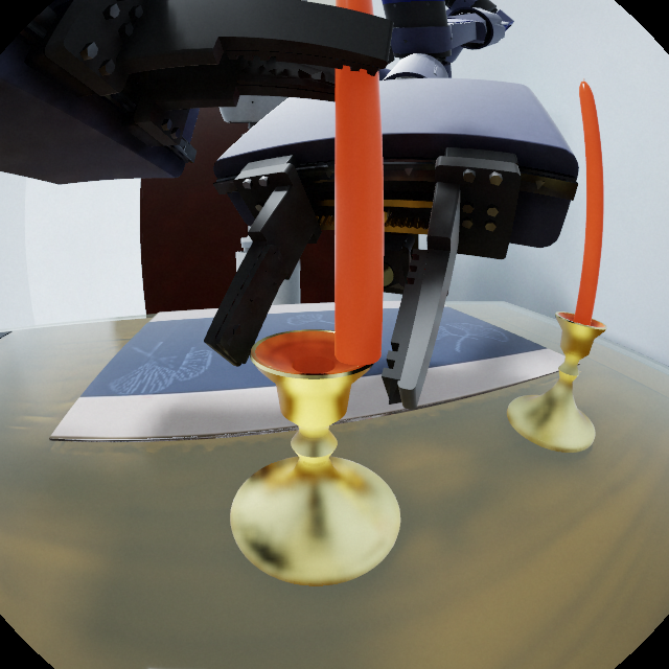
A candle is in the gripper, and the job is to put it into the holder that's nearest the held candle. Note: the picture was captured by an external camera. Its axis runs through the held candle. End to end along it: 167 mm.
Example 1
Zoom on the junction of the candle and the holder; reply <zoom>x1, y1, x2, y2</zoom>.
<zoom>180, 100, 540, 460</zoom>
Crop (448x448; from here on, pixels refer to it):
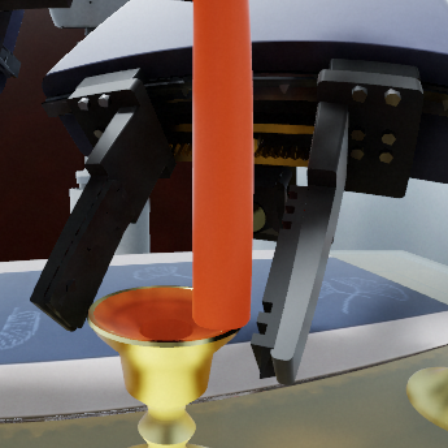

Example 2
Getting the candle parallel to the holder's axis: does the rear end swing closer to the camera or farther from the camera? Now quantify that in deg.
Closer, 4°

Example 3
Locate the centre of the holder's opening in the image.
(166, 308)

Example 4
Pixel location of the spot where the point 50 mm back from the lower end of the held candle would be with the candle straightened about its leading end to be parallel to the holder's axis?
(231, 62)

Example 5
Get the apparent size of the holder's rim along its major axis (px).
139 px

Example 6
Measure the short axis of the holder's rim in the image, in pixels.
51 px

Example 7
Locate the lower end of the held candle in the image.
(221, 321)

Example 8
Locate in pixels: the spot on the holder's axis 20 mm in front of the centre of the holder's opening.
(167, 217)

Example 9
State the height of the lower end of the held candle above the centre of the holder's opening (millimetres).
0.5 mm

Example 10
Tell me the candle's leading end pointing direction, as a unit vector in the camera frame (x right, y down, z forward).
[0.00, 0.97, 0.24]

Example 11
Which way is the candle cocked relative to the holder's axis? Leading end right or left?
Right

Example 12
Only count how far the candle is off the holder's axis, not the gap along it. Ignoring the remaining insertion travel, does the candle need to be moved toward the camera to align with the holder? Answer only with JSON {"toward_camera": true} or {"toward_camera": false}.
{"toward_camera": false}

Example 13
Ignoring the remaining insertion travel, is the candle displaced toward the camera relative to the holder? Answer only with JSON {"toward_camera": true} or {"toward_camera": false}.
{"toward_camera": true}

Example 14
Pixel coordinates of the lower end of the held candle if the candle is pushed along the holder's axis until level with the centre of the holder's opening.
(221, 323)

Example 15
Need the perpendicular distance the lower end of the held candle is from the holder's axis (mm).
14.0 mm
